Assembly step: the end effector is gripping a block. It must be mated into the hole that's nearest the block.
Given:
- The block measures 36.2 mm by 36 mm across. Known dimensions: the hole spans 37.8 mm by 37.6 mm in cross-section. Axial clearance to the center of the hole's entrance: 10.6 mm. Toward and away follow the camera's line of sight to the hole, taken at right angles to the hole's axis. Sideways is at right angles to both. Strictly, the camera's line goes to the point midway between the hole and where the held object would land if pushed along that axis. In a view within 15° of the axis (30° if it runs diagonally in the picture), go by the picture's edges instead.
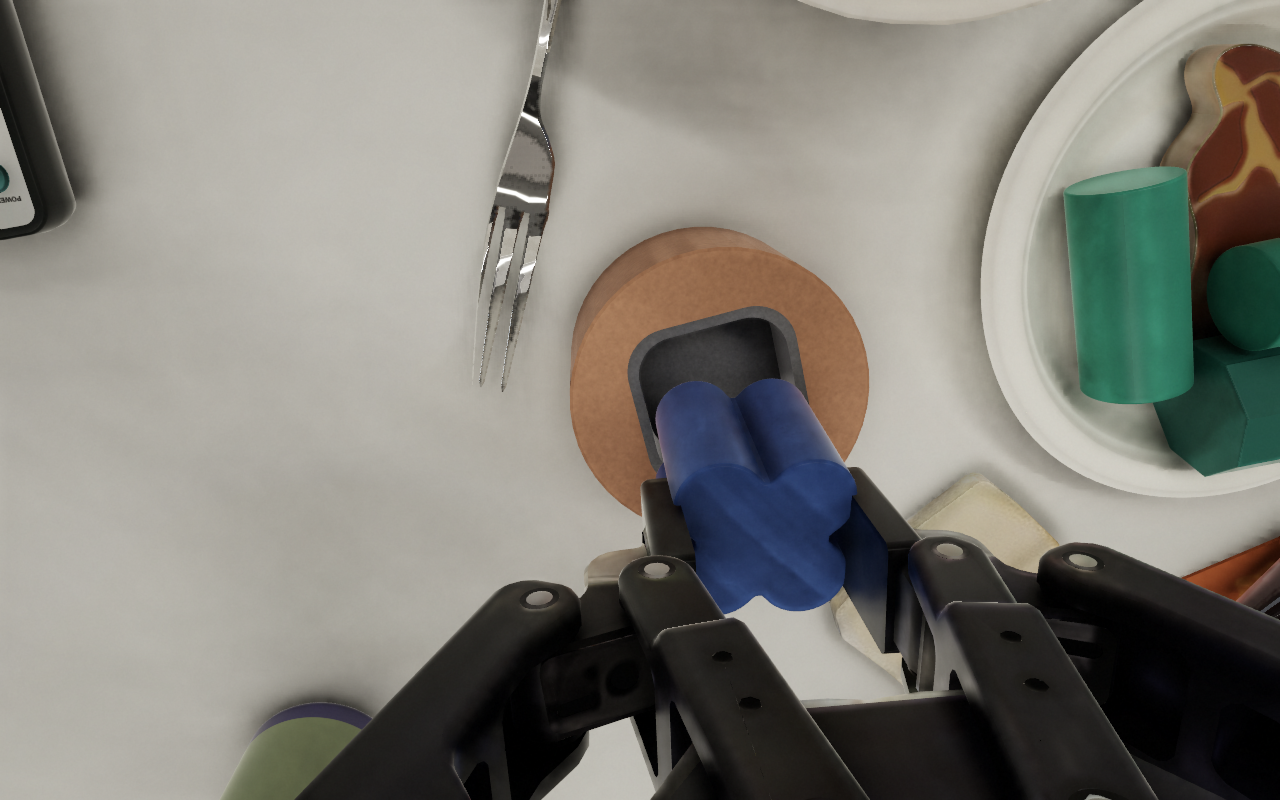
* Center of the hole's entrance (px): (721, 399)
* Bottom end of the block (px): (729, 447)
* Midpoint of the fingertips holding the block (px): (748, 510)
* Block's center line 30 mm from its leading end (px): (754, 516)
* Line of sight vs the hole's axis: 21°
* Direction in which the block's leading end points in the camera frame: [-0.08, -0.43, 0.90]
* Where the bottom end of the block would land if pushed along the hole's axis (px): (721, 431)
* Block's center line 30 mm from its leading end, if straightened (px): (754, 502)

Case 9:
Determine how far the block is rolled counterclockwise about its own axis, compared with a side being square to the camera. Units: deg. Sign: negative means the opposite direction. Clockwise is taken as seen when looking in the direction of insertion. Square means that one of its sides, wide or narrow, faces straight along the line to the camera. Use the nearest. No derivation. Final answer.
-20

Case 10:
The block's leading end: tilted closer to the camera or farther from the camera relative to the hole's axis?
Closer

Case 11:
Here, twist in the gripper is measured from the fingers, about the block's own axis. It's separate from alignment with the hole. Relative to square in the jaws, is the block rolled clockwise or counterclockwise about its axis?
Clockwise

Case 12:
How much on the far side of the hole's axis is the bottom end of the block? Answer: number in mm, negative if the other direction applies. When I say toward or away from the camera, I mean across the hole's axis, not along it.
7.7

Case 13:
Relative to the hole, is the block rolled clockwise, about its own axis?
Yes

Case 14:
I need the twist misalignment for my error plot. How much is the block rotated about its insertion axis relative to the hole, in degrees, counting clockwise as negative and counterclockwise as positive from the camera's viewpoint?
-14°
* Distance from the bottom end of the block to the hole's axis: 8.5 mm
